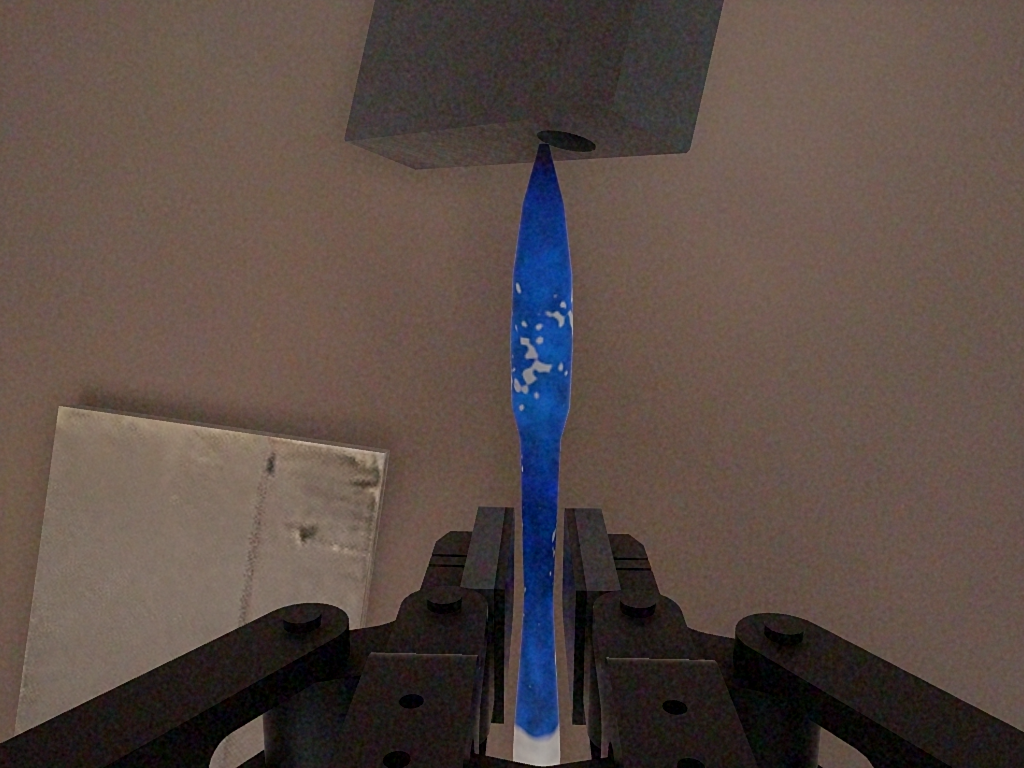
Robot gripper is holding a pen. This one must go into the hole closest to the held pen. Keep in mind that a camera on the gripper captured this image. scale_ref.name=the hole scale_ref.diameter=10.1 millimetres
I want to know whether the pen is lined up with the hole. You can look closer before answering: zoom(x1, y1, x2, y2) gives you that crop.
zoom(420, 70, 680, 330)
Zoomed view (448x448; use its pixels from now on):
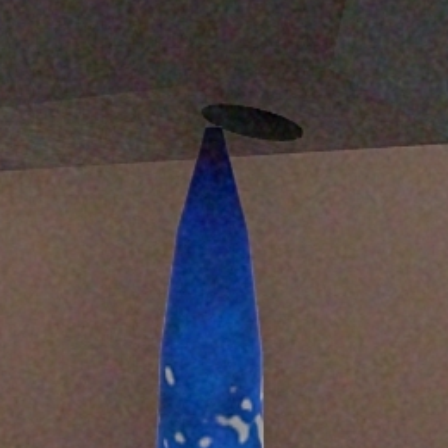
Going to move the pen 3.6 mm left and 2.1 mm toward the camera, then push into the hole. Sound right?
Not yet. That move goes the wrong way. Tilt the pen's back end 12° left and 13° toward the camera, pivoting on its leading end. Move the pen 3.6 mm right and 2.1 mm toward the camera. Then guide it straight in.
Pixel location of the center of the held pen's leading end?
(213, 126)
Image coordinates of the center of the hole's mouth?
(252, 123)
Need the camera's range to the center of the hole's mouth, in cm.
14.4 cm
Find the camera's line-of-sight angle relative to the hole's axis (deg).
74°
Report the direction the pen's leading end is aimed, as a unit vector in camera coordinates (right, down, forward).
[0.01, -0.97, -0.24]
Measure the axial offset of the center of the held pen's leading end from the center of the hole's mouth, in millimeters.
0.5 mm
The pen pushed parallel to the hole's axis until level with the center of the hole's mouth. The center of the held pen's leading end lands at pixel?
(214, 120)
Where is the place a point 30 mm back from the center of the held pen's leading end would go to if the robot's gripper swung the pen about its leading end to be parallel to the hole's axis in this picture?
(146, 425)
